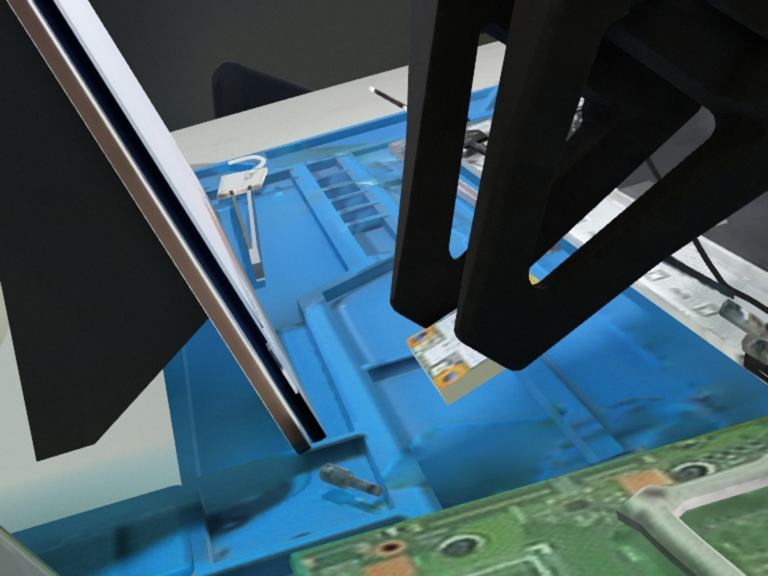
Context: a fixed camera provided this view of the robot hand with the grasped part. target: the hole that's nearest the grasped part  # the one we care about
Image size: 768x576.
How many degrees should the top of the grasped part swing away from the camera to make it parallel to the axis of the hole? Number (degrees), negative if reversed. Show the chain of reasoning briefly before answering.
If it were straight, the grasped part would be seen about 69° from end-on
It's seen about 68° from end-on
Its top leans 69 - 68 = 1° nearer to the camera, so its leading end points further from the camera
Final answer: 1
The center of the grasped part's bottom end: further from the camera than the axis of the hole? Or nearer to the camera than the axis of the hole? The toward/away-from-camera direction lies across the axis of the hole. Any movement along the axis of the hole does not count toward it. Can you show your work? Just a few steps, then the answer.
Leading end at (491, 340), hole at (489, 438)
Gap along the axis ≈ 20.0 mm
Pushed straight in, it lands at (512, 434)
Its miss has a component of 1.9 px nearer to the camera
Scale that way ≈ 2.14 px/mm
Offset = 1.9 / 2.14 = 0.9 mm
Final answer: Nearer
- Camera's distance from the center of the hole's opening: 28.9 cm
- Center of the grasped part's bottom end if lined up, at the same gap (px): (467, 344)
